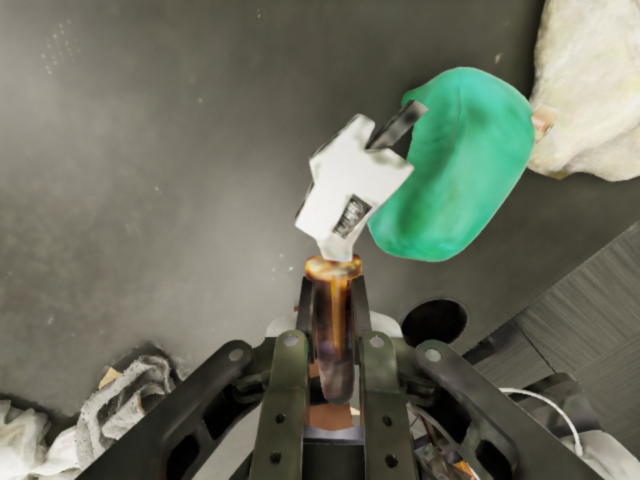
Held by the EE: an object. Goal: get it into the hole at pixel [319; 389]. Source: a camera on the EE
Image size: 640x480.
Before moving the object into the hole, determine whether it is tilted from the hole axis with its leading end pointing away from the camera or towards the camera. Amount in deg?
2 deg away

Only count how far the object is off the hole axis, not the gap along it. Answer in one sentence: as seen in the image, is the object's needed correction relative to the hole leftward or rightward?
Its needed correction is leftward.

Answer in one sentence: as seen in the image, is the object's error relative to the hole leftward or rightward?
Its error is rightward.

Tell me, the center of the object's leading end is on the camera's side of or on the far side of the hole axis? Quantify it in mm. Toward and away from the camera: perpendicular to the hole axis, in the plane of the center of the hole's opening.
12.5 mm to the camera's side

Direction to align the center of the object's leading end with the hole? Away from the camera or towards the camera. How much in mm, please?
12.5 mm away

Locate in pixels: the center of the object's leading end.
(339, 399)

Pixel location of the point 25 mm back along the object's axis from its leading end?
(338, 374)

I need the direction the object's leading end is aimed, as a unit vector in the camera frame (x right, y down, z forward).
[0.05, 0.89, 0.46]

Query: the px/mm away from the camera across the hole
1.3

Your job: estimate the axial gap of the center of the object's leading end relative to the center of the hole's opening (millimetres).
2.3

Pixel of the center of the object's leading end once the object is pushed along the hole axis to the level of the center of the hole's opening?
(339, 402)
